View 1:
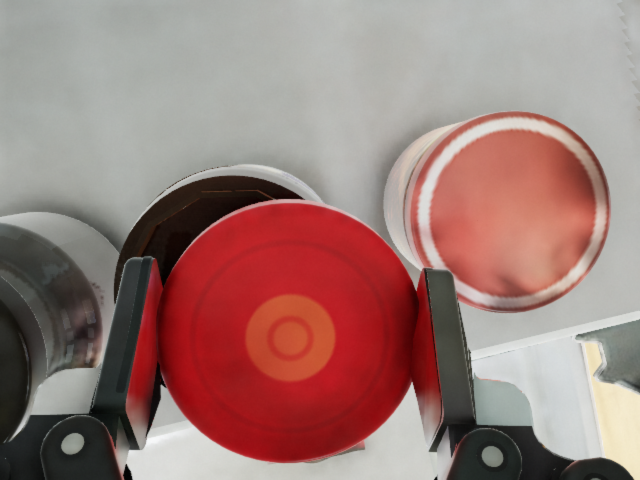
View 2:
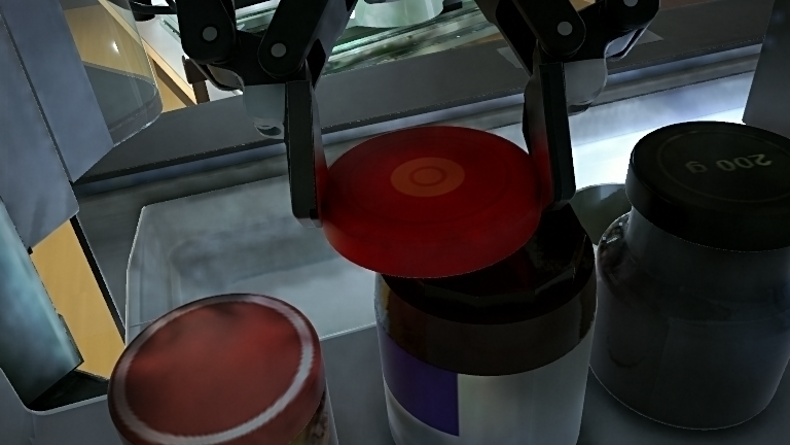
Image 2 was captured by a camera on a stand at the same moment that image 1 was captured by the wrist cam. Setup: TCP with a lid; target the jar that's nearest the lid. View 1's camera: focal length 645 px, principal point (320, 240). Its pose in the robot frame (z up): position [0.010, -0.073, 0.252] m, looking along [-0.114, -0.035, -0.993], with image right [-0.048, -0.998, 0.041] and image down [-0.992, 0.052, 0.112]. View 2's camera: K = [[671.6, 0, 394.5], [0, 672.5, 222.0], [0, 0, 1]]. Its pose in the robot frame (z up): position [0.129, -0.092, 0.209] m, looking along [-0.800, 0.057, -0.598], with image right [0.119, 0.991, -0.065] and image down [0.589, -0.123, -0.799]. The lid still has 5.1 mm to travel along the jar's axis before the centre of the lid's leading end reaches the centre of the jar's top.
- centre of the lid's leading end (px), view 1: (289, 326)
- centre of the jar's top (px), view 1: (231, 300)
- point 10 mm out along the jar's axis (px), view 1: (227, 308)
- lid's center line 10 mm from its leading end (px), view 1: (290, 337)
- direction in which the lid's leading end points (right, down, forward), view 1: [-0.06, -0.13, 0.99]
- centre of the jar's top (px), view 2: (483, 228)
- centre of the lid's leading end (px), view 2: (429, 208)
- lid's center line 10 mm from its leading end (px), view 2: (427, 179)
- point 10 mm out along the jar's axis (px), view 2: (484, 200)
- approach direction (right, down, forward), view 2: [0.06, 0.80, 0.60]
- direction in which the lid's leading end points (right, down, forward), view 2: [0.09, 0.81, 0.58]
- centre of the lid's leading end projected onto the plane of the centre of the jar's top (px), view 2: (430, 222)
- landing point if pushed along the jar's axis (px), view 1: (289, 321)
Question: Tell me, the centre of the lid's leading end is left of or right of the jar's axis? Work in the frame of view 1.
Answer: right
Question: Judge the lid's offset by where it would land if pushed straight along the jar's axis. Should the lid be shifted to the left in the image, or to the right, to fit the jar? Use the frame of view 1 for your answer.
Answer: It should be shifted to the left.
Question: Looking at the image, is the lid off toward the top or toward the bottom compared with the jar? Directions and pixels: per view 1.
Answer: It's off toward the bottom of the image.
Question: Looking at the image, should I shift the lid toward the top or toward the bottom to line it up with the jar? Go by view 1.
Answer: Shift it toward the top of the image.
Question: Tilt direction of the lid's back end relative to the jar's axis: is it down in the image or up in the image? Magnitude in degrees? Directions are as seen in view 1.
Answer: 1 deg down
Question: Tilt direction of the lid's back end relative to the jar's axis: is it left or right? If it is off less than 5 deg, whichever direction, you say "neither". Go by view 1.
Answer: neither
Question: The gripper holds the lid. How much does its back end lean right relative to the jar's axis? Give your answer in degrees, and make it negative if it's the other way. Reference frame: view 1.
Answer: 1
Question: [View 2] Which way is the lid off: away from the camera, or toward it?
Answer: away
